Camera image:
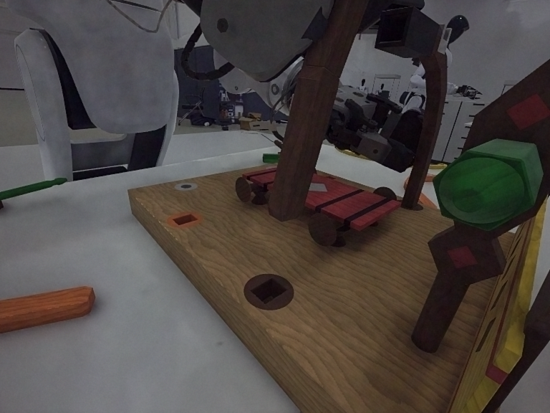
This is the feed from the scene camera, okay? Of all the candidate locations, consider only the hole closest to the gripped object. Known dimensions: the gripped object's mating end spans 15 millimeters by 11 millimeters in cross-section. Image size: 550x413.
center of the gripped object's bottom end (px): [283, 216]
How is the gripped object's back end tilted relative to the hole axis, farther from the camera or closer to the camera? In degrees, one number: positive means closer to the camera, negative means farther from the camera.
-4
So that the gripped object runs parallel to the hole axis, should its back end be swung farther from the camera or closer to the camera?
closer
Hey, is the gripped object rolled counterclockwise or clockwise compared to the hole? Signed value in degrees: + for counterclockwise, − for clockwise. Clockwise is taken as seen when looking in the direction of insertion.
4
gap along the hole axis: 44.0 mm
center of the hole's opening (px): [268, 290]
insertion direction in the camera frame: [-0.07, 0.91, 0.42]
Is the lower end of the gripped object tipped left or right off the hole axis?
left
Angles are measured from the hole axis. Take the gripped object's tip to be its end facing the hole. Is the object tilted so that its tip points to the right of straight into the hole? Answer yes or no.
no
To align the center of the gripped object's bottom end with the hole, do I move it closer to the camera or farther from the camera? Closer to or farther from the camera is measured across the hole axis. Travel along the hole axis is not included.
closer
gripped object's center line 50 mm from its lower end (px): [310, 112]
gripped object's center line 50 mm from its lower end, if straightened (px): [293, 110]
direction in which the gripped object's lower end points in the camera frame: [-0.22, 0.91, 0.35]
